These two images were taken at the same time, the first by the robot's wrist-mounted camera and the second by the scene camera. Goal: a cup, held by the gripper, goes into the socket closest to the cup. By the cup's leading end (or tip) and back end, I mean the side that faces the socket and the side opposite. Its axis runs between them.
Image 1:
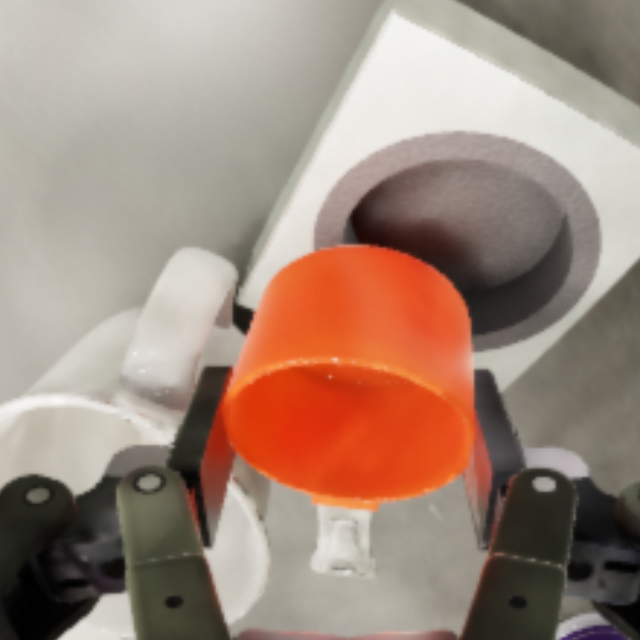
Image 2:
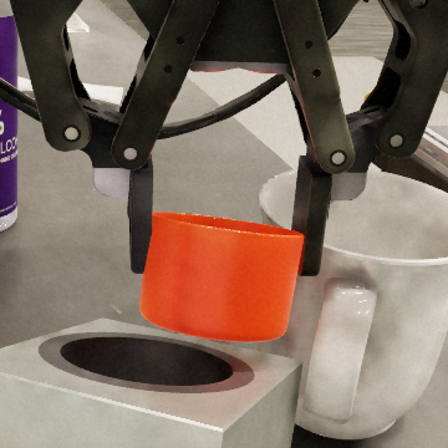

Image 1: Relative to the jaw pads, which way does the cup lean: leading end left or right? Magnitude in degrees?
right, 7°

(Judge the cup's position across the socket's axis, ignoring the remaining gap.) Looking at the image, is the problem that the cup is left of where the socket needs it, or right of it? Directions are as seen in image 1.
It's left of it.

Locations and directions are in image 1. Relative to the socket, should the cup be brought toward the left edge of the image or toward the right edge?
It should be brought toward the right edge.

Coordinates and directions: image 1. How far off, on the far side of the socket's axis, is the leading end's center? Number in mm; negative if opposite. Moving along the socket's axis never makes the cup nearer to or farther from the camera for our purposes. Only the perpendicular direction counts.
+12.4

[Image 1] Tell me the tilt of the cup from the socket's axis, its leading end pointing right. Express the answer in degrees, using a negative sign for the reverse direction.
0
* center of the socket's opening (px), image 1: (457, 257)
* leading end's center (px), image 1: (364, 320)
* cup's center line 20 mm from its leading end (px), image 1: (355, 385)
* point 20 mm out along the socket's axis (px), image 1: (457, 318)
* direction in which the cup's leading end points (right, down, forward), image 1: [0.15, -0.63, 0.76]
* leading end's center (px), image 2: (212, 325)
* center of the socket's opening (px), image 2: (147, 358)
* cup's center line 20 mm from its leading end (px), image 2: (220, 267)
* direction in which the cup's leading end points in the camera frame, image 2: [-0.14, 0.99, 0.02]
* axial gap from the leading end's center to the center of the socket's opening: 10.8 mm
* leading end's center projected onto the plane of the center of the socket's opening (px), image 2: (207, 356)
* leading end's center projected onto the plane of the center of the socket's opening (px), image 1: (368, 289)

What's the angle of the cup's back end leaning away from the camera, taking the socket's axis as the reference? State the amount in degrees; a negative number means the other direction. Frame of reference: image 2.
0
